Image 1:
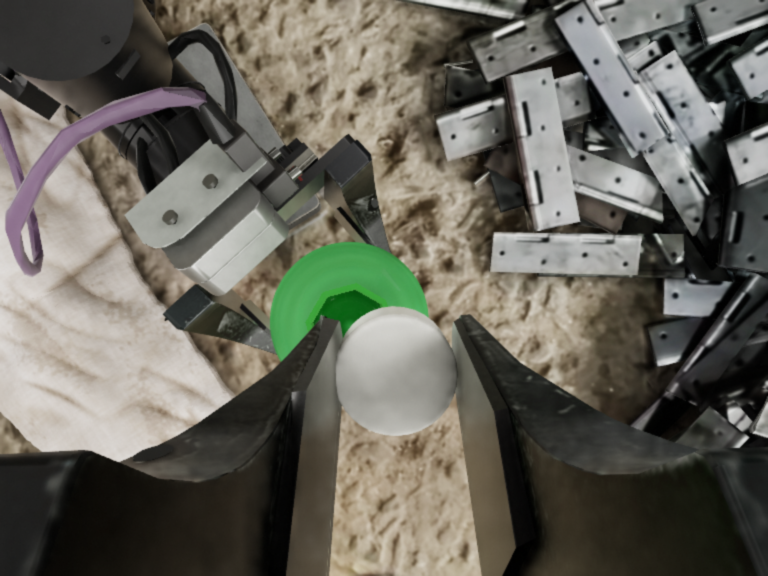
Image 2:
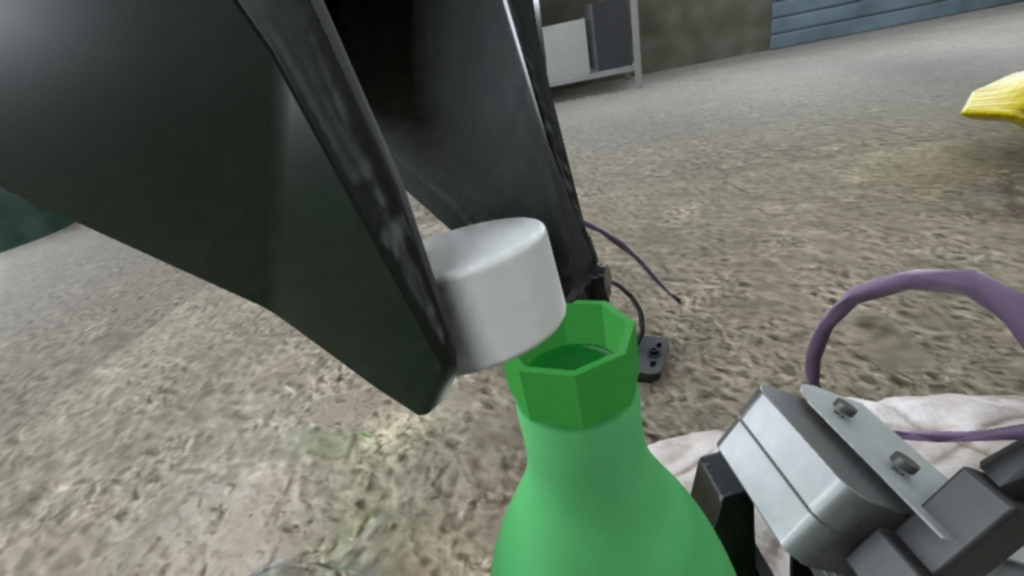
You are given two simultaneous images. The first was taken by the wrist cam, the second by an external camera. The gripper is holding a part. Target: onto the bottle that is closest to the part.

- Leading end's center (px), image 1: (394, 361)
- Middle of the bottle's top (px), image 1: (350, 327)
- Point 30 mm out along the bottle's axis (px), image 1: (350, 331)
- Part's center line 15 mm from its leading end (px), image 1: (395, 376)
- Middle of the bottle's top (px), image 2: (566, 332)
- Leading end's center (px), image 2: (480, 329)
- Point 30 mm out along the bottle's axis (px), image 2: (538, 168)
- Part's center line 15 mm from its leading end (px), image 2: (453, 247)
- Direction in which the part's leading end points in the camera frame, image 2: [0.27, 0.90, 0.33]
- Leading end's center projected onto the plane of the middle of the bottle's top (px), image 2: (488, 357)
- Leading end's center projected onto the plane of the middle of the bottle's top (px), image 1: (392, 359)
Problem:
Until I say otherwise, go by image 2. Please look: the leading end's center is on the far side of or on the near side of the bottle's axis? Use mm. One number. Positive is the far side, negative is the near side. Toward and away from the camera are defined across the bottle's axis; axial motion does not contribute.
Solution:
-2.5
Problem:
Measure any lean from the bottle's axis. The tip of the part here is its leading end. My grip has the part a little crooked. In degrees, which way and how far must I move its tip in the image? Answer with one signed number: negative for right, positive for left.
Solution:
4°
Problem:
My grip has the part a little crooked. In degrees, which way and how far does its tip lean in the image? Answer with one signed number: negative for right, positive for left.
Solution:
-4°
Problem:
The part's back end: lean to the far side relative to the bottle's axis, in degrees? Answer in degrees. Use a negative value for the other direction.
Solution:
8
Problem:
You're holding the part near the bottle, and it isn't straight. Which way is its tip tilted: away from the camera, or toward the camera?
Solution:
toward
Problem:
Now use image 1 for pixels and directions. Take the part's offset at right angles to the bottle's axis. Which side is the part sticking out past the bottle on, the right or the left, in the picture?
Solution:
right
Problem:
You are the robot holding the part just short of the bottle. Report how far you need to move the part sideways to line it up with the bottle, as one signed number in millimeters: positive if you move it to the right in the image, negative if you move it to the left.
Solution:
-11.6 mm
